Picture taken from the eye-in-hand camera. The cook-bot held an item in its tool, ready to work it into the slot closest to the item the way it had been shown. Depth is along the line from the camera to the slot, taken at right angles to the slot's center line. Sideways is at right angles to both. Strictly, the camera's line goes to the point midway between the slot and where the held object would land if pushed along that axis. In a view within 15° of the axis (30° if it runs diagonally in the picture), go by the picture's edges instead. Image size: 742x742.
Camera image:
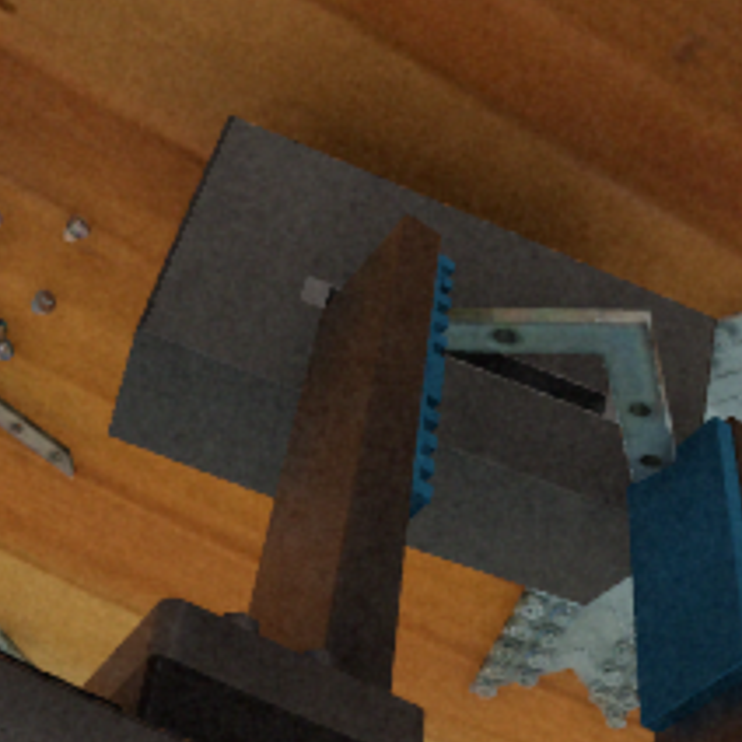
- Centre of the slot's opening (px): [469, 352]
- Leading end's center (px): [510, 415]
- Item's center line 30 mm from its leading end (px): [626, 332]
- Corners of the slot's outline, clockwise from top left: [330, 286], [607, 395], [603, 416], [324, 306]
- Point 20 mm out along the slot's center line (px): [513, 298]
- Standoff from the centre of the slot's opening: 19.9 mm
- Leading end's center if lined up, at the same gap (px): [513, 298]
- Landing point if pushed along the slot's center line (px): [465, 463]

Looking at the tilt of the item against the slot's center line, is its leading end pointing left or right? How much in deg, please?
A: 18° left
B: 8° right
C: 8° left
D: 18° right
C

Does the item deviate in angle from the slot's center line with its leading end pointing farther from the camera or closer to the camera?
Closer

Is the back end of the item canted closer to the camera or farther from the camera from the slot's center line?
Farther

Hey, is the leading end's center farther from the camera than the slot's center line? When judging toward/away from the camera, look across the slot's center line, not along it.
No

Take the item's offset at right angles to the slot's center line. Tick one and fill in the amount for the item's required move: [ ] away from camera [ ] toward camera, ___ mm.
Away from camera, 17.8 mm
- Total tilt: 10°
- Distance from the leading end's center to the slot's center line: 21.3 mm
